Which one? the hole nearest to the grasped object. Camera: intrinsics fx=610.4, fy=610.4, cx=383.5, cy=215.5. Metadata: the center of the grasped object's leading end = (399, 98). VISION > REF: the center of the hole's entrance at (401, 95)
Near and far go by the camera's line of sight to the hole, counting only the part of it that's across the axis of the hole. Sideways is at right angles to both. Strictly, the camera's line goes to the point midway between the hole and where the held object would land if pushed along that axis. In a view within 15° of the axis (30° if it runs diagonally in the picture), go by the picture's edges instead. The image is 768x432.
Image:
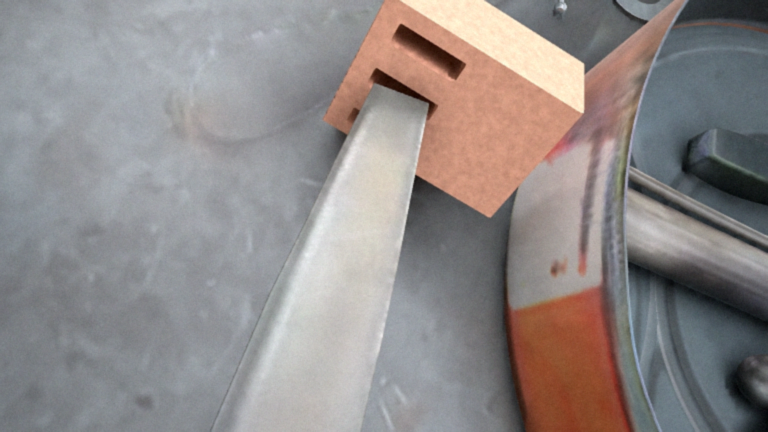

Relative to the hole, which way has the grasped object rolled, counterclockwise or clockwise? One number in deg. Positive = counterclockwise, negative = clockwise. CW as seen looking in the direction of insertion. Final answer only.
9
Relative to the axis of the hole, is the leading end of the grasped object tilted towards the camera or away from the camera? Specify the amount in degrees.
Towards, 1°
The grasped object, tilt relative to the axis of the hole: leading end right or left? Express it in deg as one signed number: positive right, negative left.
-4
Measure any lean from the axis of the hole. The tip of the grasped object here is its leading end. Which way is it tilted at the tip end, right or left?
left
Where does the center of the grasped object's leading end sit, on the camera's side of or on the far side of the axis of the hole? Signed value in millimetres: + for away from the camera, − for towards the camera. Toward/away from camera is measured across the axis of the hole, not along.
-3
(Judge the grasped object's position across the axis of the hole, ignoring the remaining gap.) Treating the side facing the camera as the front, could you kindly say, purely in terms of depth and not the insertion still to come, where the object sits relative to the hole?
In front of it
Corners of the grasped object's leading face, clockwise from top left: (373, 82), (429, 103), (425, 114), (370, 93)
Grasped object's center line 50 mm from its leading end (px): (360, 214)
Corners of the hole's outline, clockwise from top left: (375, 67), (438, 105), (427, 122), (365, 85)
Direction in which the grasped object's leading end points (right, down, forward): [0.19, -0.66, 0.73]
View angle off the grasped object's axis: 32°
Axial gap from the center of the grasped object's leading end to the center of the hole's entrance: 7 mm
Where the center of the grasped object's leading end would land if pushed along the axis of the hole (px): (405, 87)
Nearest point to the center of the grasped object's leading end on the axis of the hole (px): (396, 106)
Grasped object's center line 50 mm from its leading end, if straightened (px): (347, 204)
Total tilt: 4°
